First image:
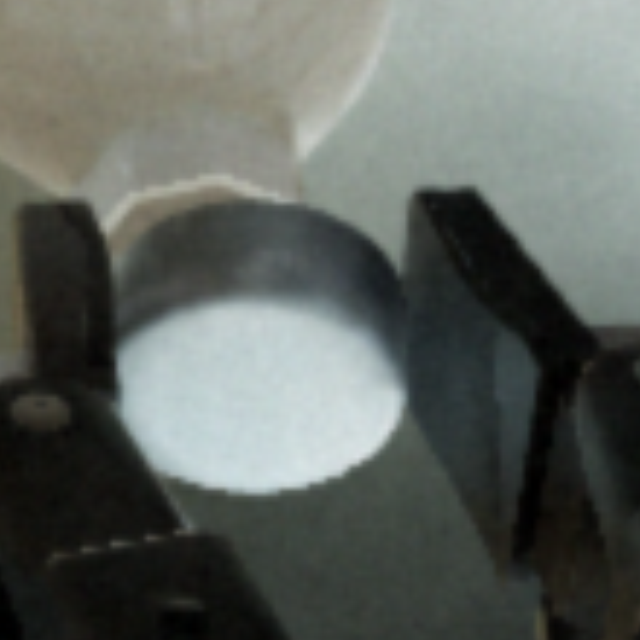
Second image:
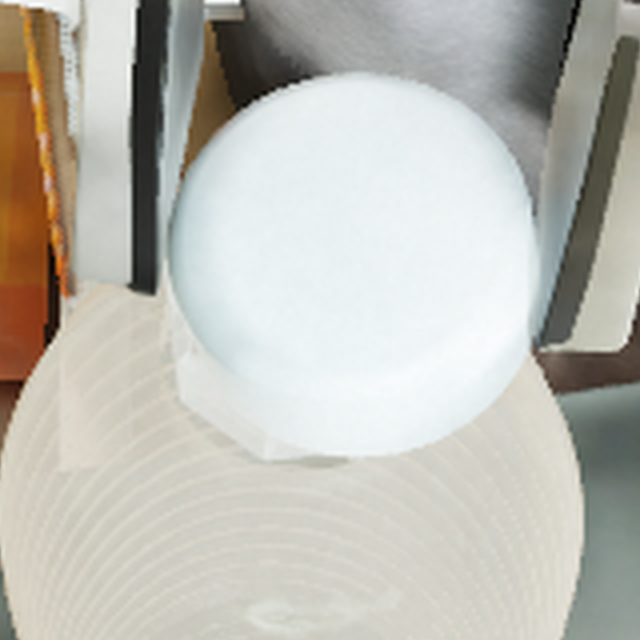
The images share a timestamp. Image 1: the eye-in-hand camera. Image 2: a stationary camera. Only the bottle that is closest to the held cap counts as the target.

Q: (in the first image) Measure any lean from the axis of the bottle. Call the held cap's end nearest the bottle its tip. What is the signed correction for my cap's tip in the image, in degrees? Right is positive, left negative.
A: -11°

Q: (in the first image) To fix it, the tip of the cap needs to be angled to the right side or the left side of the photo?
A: It needs to be angled to the left side.

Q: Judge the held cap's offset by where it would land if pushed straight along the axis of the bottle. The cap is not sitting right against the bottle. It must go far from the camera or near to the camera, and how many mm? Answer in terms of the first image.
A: Near to the camera, by 3 mm.
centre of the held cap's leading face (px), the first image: (255, 305)
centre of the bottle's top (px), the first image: (196, 262)
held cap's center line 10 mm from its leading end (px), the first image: (249, 380)
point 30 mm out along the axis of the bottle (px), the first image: (234, 499)
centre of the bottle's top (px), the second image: (300, 294)
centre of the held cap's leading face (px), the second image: (364, 293)
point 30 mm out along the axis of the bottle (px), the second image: (315, 128)
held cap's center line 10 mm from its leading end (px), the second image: (348, 239)
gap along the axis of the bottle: 5 mm
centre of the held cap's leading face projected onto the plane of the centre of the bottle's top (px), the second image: (361, 317)
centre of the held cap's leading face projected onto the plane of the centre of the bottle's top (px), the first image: (248, 270)

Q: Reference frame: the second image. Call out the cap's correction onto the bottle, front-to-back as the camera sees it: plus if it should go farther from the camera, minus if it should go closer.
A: +1 mm

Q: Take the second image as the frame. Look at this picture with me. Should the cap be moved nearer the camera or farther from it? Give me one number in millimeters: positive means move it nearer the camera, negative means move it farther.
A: -1 mm
